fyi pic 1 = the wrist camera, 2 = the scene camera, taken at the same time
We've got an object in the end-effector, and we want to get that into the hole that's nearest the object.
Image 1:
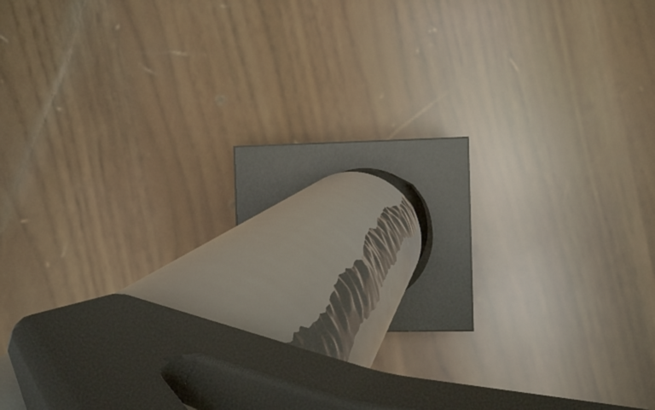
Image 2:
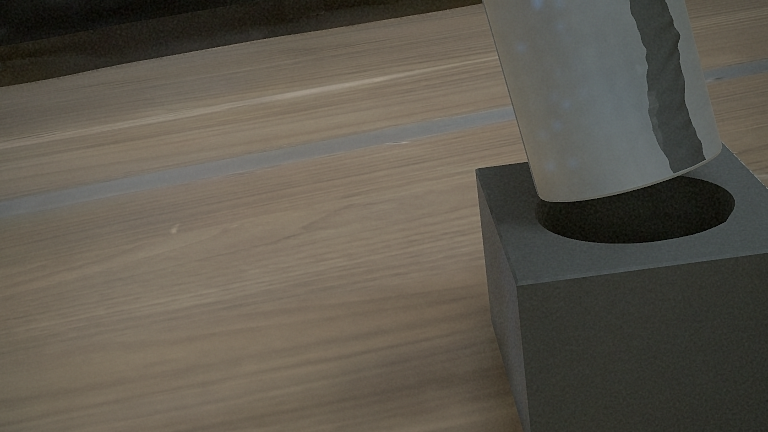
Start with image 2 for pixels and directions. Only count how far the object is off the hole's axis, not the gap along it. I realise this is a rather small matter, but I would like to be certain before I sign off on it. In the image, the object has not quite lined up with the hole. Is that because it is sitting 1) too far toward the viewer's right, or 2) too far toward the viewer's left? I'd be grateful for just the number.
2
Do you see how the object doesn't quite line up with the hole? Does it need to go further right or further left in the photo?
It needs to go further right.
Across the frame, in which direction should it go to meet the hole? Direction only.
right
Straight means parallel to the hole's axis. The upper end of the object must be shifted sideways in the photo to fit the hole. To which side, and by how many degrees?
Right, 11°
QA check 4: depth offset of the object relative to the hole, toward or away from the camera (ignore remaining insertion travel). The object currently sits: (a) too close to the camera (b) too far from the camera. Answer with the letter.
b
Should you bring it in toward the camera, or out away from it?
In toward the camera
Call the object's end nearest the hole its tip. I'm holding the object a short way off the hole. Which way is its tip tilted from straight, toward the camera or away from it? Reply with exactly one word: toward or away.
toward
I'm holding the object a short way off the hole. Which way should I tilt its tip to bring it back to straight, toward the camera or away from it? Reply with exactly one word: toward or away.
away
